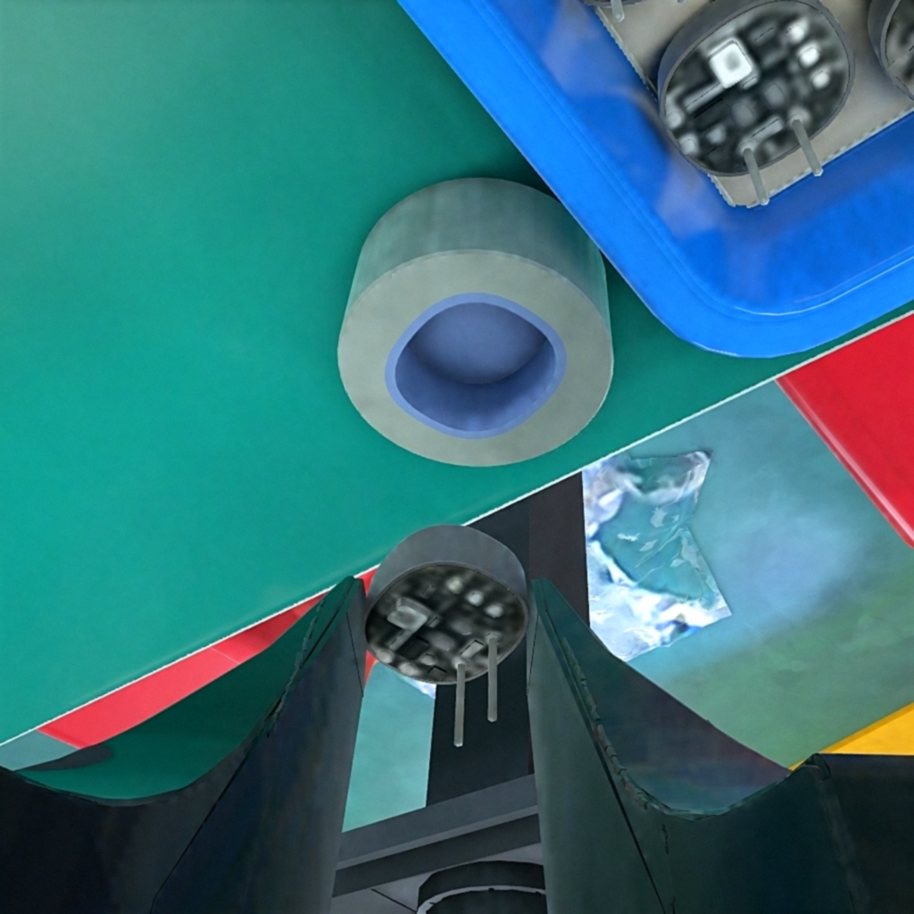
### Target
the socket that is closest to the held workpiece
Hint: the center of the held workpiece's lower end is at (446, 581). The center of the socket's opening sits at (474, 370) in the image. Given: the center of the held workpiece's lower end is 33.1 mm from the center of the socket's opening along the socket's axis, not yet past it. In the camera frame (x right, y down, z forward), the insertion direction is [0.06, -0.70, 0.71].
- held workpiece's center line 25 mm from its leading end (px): (439, 699)
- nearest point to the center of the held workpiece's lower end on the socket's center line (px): (464, 506)
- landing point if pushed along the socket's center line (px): (458, 446)
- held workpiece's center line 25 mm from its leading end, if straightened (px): (435, 714)
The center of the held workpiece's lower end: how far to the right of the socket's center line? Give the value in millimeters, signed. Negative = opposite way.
-1.8
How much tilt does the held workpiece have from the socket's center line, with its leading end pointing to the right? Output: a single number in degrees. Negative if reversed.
-1
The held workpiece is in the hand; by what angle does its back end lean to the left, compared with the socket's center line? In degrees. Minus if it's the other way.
-1
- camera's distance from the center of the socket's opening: 16.8 cm
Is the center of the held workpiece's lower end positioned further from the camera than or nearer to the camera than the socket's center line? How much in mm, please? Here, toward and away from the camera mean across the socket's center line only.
further, 19.2 mm
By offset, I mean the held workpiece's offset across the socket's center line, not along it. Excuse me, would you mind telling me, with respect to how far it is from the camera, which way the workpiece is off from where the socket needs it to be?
Too far from the camera
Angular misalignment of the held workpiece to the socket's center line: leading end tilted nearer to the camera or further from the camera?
further
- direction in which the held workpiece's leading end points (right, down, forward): [0.04, -0.58, 0.81]
